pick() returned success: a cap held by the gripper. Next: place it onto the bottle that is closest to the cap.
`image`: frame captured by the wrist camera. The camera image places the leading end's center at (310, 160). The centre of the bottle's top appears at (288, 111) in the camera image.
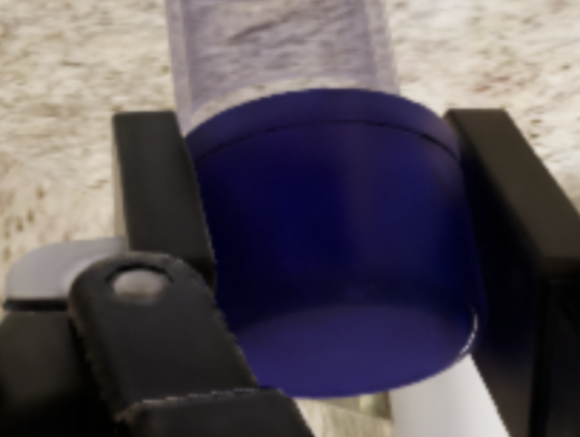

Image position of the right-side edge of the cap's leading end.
(456, 144)
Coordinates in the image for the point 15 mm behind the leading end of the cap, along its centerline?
(328, 289)
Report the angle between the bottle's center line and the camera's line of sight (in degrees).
72
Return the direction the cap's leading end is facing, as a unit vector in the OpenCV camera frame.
[-0.01, -0.80, 0.60]
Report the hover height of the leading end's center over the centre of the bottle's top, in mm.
6
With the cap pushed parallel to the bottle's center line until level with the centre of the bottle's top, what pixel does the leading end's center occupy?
(302, 105)
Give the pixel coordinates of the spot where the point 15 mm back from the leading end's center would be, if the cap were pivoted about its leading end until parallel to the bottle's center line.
(330, 298)
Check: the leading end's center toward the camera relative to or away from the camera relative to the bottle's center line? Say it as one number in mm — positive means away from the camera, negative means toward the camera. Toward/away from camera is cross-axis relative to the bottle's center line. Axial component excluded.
-2
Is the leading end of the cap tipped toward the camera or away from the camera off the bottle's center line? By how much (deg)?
12 degrees away
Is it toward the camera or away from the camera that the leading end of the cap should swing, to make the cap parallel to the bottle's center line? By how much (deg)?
12 degrees toward
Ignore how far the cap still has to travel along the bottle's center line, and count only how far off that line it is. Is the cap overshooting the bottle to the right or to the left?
right
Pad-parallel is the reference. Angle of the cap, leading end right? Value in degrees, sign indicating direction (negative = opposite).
0
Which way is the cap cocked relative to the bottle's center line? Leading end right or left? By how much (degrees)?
0 degrees
